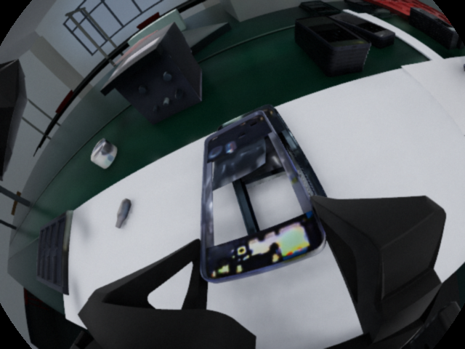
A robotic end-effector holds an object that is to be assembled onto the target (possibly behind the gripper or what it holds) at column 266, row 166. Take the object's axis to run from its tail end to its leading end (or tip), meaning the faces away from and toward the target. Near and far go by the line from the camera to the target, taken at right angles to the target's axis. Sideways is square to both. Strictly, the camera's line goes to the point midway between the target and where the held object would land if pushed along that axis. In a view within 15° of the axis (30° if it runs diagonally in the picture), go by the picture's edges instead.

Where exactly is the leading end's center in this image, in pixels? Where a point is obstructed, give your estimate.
(245, 174)
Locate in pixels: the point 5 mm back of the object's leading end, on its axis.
(242, 170)
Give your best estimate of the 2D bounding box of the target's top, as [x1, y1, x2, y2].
[215, 102, 341, 262]
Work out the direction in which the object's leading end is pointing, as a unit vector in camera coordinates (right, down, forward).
[0.47, 0.63, 0.62]
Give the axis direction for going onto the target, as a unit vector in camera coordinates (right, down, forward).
[0.36, 0.43, 0.83]
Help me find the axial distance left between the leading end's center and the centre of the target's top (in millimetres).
27.9
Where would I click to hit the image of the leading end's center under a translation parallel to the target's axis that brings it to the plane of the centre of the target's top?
(253, 186)
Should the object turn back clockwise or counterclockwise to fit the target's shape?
counterclockwise
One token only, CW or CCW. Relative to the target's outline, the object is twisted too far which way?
CW
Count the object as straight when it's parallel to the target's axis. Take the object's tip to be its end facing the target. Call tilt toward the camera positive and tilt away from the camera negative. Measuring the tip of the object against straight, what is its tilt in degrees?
+18°
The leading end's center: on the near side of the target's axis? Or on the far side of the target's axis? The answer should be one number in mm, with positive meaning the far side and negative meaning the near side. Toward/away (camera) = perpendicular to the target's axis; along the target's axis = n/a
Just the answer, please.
-12.7
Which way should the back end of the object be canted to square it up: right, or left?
It should be canted right.
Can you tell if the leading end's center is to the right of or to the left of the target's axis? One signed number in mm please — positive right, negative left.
-20.8
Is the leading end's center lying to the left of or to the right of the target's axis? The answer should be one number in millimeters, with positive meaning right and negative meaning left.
-20.8
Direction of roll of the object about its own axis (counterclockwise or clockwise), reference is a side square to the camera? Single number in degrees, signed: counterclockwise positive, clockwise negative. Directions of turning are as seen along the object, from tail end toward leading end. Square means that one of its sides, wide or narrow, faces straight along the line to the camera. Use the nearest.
-15
